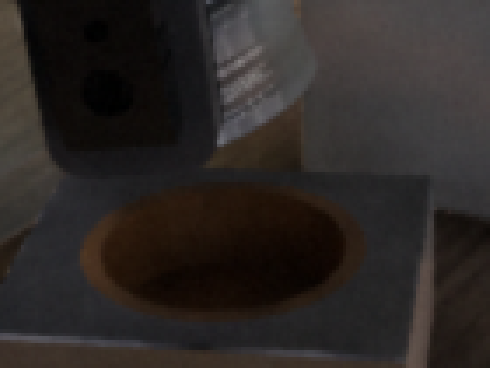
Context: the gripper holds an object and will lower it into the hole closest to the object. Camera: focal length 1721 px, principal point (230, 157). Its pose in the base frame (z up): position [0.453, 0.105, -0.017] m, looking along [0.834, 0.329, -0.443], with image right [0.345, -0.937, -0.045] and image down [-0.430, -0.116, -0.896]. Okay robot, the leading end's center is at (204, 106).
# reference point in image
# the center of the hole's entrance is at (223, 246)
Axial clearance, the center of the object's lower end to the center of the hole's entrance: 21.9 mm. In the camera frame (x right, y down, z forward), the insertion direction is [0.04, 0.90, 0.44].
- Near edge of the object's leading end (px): (204, 154)
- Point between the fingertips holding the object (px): (158, 53)
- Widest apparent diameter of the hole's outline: 245 px
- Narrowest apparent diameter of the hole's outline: 120 px
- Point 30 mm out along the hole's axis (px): (213, 53)
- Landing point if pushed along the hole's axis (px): (212, 245)

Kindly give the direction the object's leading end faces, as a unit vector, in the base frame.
[0.07, -0.33, -0.94]

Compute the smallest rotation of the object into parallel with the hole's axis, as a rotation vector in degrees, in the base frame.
[19, 4, 0]

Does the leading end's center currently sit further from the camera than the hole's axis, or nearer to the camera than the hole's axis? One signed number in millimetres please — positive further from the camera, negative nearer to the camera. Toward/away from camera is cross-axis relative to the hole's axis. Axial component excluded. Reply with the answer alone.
0.6

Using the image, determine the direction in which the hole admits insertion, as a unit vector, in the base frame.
[0.00, 0.00, -1.00]

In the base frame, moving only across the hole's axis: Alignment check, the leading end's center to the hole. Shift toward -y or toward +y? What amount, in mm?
-y, 1.7 mm

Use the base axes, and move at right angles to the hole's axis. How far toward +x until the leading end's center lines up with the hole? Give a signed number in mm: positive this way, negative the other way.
0.0

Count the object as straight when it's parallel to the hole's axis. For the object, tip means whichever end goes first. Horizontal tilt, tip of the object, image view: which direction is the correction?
Left

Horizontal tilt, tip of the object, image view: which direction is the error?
Right

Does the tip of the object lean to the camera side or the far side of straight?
It leans to the camera side, by 3°.

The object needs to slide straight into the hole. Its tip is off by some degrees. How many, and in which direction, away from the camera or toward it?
3 degrees, toward the camera.
